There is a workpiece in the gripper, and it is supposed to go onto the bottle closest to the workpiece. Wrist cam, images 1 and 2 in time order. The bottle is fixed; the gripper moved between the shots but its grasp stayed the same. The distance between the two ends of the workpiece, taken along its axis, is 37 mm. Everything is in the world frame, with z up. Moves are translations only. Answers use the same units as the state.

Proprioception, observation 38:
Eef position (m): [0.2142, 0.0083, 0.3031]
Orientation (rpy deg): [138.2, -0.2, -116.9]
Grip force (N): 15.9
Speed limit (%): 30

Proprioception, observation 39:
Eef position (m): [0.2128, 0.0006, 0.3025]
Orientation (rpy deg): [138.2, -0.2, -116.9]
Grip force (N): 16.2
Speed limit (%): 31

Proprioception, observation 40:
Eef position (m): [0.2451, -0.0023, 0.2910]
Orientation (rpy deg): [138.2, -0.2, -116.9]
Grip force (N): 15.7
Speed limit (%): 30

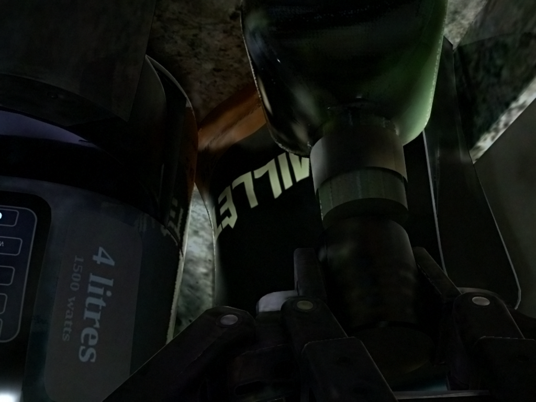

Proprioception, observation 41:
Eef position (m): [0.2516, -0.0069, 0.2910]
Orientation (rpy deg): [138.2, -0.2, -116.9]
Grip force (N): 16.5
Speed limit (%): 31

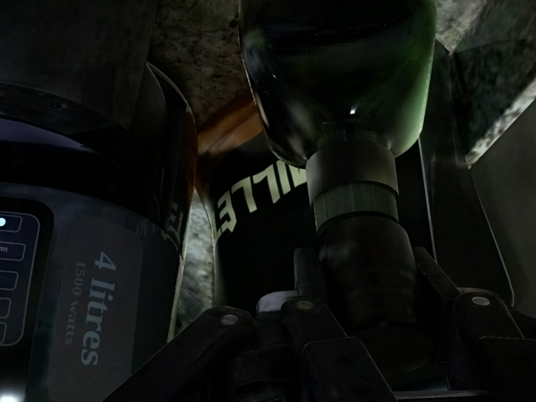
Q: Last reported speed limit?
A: 31%
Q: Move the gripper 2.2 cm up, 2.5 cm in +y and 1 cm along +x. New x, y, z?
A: [0.2616, 0.0181, 0.3130]
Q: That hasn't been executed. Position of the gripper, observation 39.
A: [0.2128, 0.0006, 0.3025]
